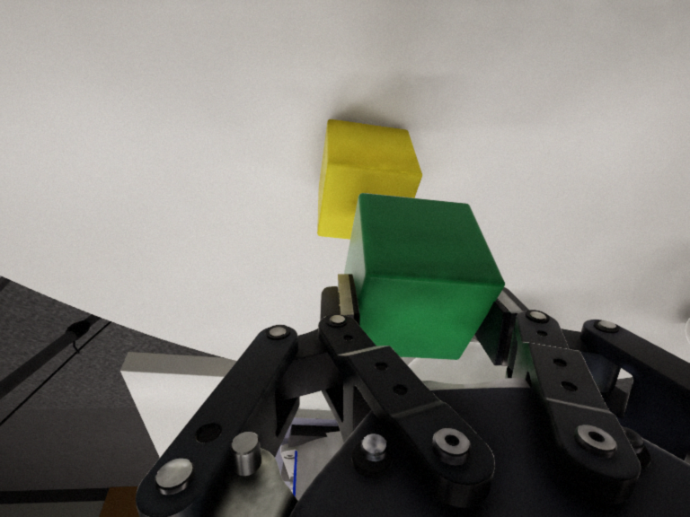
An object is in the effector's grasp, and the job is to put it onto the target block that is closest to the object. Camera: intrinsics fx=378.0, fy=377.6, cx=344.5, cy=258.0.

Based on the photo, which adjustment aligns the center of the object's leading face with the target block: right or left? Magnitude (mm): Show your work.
Leading end at (402, 239), target block at (366, 208)
Gap along the axis ≈ 30.1 mm
Pushed straight on, it lands at (394, 202)
Its miss has a component of 27.8 px right
Scale that way ≈ 1.87 px/mm
Offset = 27.8 / 1.87 = 14.9 mm
Final answer: 14.9 mm left

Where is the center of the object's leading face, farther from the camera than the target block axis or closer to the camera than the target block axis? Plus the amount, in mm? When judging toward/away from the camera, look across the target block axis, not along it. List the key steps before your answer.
Leading end at (402, 239), target block at (366, 208)
Gap along the axis ≈ 30.1 mm
Pushed straight on, it lands at (394, 202)
Its miss has a component of 1.0 px closer to the camera
Scale that way ≈ 1.49 px/mm
Offset = 1.0 / 1.49 = 0.7 mm
Final answer: 0.7 mm closer

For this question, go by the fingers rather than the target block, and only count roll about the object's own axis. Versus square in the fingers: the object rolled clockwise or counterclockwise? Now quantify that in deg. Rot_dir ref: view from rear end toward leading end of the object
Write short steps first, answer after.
Across its leading end, its midline runs from (350, 235) to (451, 244)
Square in the fingers, that would run from (350, 239) to (453, 239)
So it's rolled about 7° clockwise
Final answer: 7 degrees clockwise

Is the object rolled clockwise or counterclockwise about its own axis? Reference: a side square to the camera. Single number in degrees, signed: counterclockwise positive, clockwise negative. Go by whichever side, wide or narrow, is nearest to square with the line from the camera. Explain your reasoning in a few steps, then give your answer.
Across its leading end, its midline runs from (350, 235) to (451, 244)
Square to the camera, that would run from (351, 250) to (454, 228)
So it's rolled about 22° clockwise
Final answer: -22
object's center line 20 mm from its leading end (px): (408, 269)
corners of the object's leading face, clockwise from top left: (358, 190), (470, 202), (436, 279), (343, 271)
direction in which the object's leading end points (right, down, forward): [-0.03, -0.69, 0.73]
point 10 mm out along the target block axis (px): (368, 219)
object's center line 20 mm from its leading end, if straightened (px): (408, 269)
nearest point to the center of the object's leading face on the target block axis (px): (371, 245)
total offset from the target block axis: 14.9 mm
